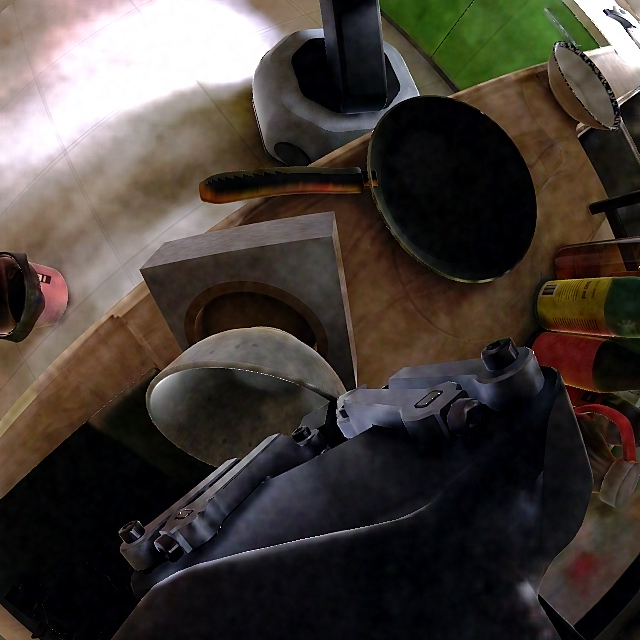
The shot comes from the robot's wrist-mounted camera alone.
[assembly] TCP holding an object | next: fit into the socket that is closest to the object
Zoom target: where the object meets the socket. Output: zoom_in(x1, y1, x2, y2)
zoom_in(150, 190, 440, 480)
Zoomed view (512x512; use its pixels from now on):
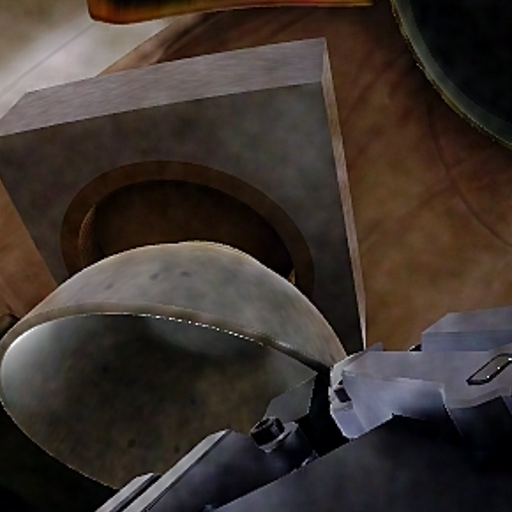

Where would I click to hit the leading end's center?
[209, 294]

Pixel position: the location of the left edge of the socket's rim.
[78, 240]

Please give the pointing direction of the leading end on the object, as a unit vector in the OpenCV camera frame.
[0.06, -0.65, 0.76]

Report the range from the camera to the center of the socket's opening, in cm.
23.1 cm

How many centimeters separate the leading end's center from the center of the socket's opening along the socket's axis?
2.3 cm

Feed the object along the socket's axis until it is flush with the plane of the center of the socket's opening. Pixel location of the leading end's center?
[220, 250]

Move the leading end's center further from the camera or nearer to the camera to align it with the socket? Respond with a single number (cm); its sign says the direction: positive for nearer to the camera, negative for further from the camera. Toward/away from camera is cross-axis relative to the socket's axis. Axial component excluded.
-1.6

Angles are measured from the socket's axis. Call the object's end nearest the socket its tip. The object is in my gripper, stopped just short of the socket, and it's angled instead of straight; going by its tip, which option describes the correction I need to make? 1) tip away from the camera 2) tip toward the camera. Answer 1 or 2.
1

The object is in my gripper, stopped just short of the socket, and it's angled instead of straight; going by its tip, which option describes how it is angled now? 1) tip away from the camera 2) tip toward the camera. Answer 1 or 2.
2

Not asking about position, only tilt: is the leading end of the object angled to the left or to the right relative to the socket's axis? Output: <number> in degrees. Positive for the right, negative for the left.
-0.6

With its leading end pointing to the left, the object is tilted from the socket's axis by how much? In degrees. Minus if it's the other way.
0.6
